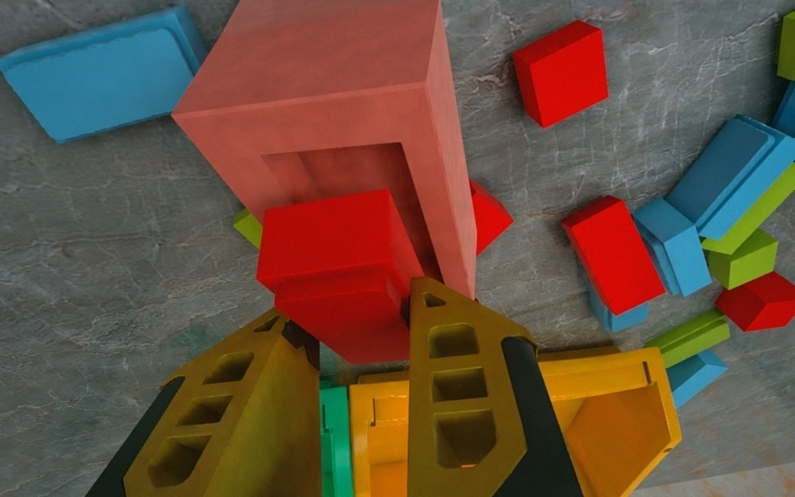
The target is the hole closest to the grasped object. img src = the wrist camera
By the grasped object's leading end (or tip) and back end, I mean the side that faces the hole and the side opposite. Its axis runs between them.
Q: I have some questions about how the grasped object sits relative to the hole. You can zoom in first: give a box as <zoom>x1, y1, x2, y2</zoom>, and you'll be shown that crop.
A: <zoom>150, 50, 510, 410</zoom>
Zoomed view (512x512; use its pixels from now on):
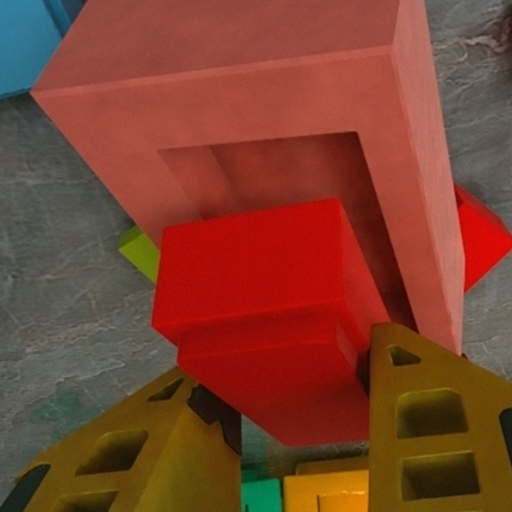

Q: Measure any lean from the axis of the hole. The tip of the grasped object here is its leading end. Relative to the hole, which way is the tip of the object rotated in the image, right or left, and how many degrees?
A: Left, 10 degrees

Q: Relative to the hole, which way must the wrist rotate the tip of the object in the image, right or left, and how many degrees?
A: Right, 10 degrees

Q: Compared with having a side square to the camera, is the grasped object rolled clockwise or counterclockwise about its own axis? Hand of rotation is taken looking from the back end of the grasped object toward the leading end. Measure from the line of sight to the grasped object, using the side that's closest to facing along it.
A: Counterclockwise

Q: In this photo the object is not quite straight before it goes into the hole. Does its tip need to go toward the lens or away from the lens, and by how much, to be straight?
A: Away from the lens, 2°

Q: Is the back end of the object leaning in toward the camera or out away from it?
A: away

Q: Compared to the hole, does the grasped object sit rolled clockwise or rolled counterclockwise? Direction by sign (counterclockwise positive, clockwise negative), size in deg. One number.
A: -1

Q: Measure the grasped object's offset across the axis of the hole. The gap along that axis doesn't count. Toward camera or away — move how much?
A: 3.7 mm toward the camera.

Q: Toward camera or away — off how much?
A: 3.7 mm away from the camera.
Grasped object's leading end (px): [303, 296]
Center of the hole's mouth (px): [311, 260]
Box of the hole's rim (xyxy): [155, 130, 421, 339]
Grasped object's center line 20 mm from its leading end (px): [303, 385]
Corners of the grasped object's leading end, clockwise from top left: [162, 226], [338, 196], [400, 344], [281, 359]
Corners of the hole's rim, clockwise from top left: [155, 149], [357, 130], [421, 339], [283, 338]
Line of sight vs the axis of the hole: 56°
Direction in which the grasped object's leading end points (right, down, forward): [-0.04, -0.87, 0.49]
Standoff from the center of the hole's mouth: 6.9 mm
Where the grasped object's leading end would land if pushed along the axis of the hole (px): [309, 269]
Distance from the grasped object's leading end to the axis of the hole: 3.7 mm
